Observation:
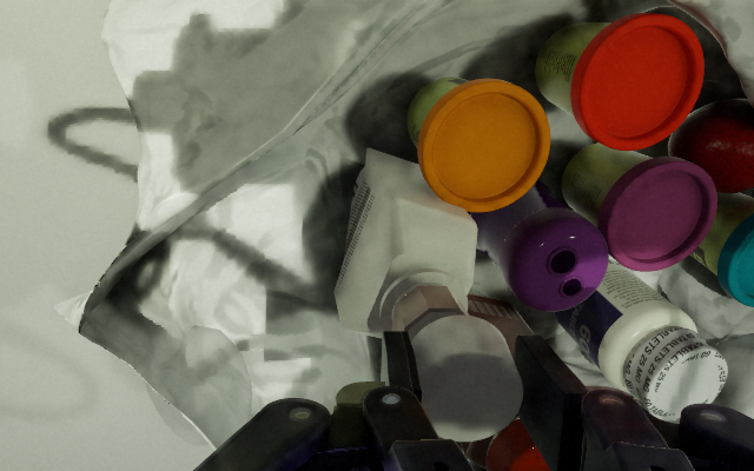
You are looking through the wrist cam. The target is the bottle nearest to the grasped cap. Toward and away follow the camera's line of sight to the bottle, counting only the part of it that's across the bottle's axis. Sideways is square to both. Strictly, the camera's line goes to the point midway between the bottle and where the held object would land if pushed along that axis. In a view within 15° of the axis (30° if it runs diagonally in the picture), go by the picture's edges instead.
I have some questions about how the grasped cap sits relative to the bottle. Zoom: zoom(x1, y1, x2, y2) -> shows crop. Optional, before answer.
zoom(360, 250, 540, 430)
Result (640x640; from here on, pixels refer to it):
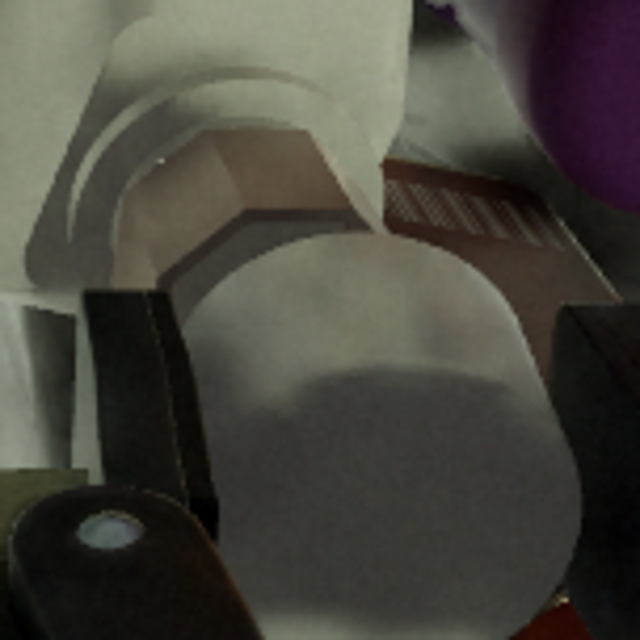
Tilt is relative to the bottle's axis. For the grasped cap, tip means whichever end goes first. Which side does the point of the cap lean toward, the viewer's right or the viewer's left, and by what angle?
The viewer's right, 6°
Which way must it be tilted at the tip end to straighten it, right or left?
left
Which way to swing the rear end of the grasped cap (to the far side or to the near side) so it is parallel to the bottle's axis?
Far side
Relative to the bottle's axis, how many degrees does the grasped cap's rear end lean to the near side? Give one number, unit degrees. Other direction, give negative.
6
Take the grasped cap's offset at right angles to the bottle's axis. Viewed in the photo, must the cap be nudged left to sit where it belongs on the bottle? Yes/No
Yes
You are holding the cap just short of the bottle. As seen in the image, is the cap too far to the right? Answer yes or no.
Yes
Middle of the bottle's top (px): (280, 325)
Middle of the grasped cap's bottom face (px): (346, 392)
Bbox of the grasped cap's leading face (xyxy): [162, 233, 529, 541]
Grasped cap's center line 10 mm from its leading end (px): (367, 466)
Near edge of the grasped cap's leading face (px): (277, 247)
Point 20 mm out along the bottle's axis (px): (350, 471)
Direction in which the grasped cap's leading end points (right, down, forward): [-0.03, -0.37, 0.93]
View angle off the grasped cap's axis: 35 degrees
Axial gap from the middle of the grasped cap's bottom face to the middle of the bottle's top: 11 mm
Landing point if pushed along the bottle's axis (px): (308, 317)
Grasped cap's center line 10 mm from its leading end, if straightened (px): (384, 469)
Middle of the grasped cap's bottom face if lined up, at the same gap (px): (316, 400)
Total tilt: 8 degrees
